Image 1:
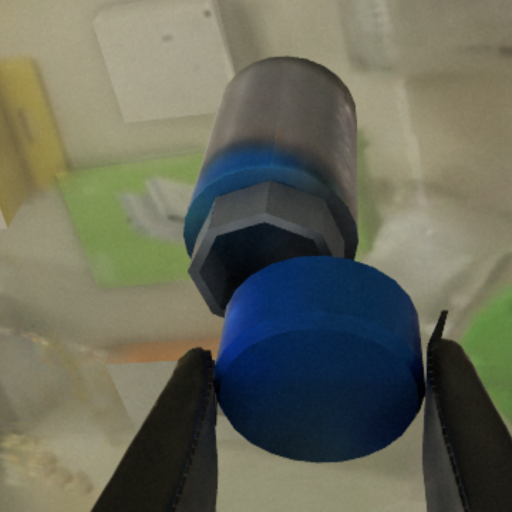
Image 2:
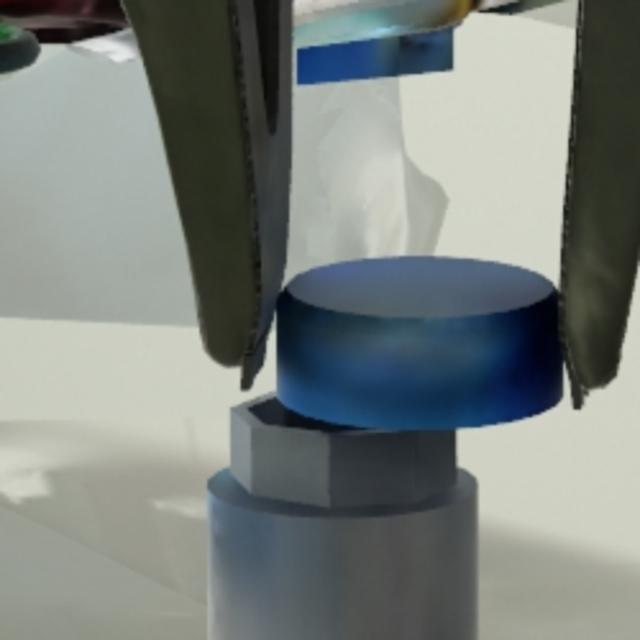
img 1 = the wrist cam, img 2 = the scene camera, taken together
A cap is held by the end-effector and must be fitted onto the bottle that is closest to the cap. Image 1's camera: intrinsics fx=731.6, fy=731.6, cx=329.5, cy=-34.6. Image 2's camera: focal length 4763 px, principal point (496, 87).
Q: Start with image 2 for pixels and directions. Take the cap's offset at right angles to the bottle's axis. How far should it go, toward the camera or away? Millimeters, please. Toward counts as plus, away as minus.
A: -7 mm
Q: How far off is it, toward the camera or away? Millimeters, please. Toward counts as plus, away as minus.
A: +7 mm
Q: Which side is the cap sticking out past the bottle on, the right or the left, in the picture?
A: right
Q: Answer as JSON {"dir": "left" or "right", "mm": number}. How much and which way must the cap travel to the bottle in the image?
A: {"dir": "left", "mm": 7}
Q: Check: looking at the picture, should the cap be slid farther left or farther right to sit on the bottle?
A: Farther left
